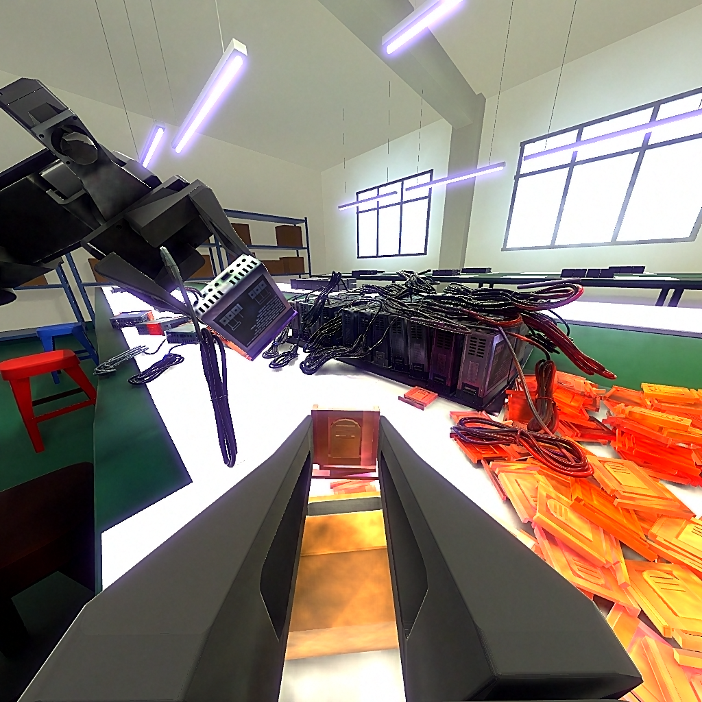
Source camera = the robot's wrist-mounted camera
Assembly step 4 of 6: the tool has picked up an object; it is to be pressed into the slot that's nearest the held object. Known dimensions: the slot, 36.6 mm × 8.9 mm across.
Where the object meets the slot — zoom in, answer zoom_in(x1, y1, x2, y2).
zoom_in(240, 360, 410, 530)
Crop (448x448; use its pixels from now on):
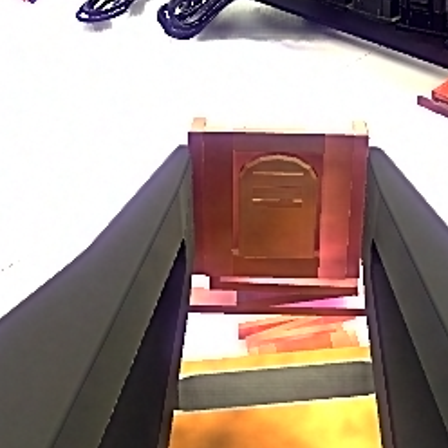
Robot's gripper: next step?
Tilt the object's back end 4.0° to the left and 13.8° further from the camera, pivoting on its leading end. Twist it 2.4° anticlockwise, as seen from its back end. Then guide it straight in.
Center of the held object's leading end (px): (274, 306)
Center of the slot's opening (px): (277, 384)
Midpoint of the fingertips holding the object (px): (279, 173)
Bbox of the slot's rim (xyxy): [170, 359, 383, 412]
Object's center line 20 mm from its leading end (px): (277, 210)
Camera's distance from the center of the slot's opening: 13.3 cm
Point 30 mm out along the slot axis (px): (267, 221)
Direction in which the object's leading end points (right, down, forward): [-0.03, 0.96, 0.29]
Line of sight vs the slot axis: 53.5°
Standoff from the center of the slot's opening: 15 mm
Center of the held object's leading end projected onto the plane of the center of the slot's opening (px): (279, 385)
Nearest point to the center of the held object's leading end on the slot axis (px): (272, 305)
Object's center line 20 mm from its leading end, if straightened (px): (267, 196)
